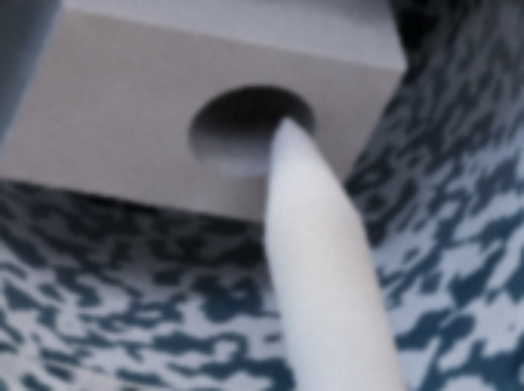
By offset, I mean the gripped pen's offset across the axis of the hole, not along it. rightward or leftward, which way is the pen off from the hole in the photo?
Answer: rightward
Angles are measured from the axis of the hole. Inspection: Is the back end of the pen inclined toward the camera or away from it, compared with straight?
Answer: The back end is inclined 4.2° away from the camera.
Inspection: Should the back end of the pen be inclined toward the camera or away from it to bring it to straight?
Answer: The back end should be inclined 4.2° toward the camera.
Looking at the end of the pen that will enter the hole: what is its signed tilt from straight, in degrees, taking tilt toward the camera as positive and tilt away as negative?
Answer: 4.2°
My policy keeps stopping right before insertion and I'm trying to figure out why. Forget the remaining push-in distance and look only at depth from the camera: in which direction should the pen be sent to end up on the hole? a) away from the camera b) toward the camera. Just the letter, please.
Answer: a
